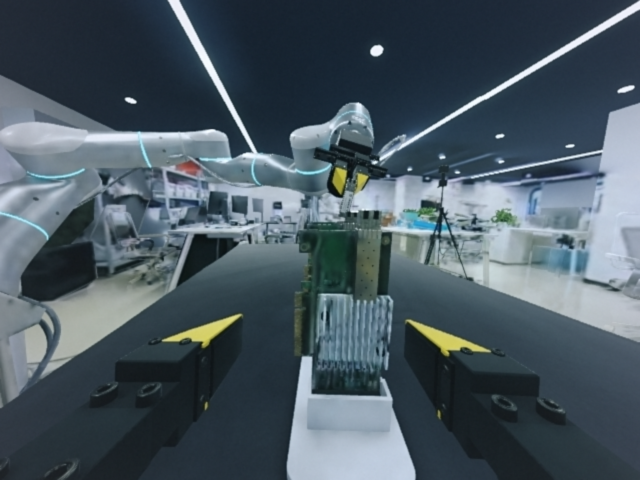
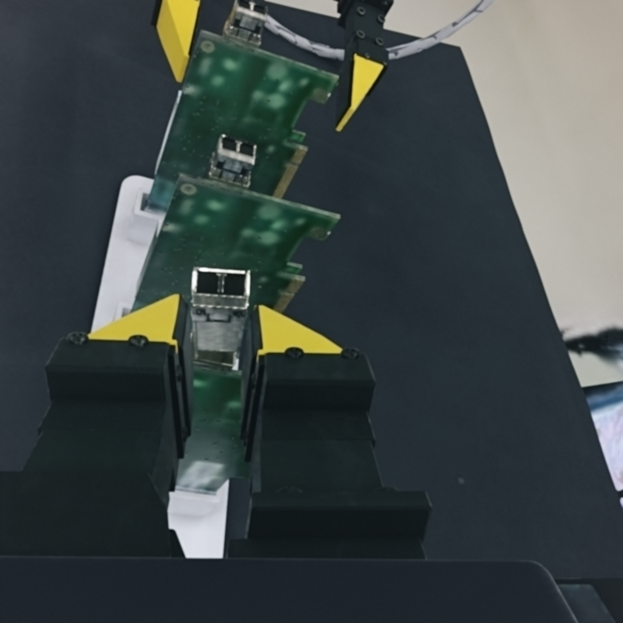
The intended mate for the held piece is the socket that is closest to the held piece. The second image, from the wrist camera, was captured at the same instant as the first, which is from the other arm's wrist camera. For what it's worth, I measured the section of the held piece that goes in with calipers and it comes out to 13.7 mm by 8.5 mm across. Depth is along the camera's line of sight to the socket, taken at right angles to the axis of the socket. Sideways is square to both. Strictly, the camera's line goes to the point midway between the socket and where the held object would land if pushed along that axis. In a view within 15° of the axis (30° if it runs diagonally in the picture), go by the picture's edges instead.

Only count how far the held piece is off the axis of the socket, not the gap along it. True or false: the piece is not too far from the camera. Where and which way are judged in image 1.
False
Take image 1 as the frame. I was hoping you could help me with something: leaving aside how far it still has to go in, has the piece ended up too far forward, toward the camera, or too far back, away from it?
back
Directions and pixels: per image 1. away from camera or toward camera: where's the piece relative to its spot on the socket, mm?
away from camera, 1.5 mm
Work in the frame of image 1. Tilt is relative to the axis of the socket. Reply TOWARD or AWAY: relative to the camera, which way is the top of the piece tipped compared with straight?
AWAY
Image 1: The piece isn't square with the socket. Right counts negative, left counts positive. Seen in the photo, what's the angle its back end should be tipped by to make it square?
12°
